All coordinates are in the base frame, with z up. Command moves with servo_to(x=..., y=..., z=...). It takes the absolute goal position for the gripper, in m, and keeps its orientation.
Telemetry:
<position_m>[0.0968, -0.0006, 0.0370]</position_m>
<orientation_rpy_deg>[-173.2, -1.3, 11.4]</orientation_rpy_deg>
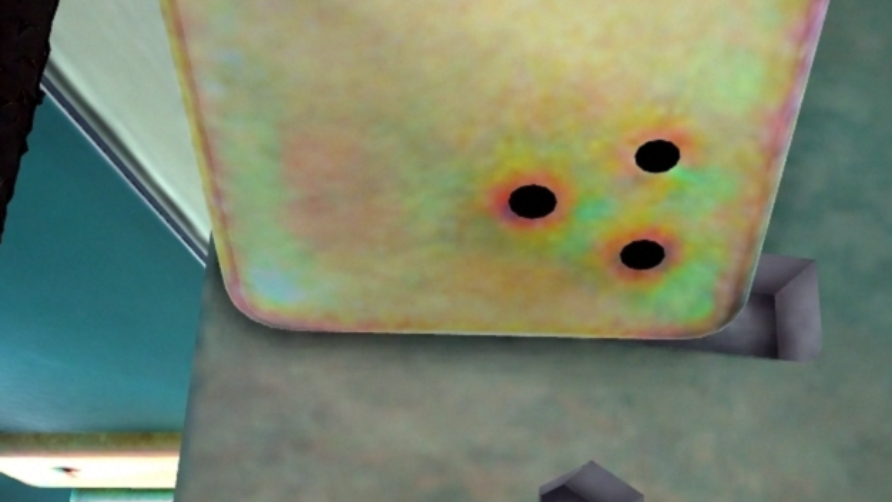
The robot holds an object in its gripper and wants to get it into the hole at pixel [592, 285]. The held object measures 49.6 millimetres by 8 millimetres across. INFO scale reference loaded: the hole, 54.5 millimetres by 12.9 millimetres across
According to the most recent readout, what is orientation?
[-173.2, -1.3, 11.4]
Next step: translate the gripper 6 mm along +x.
servo_to(x=0.1028, y=-0.0006, z=0.0370)
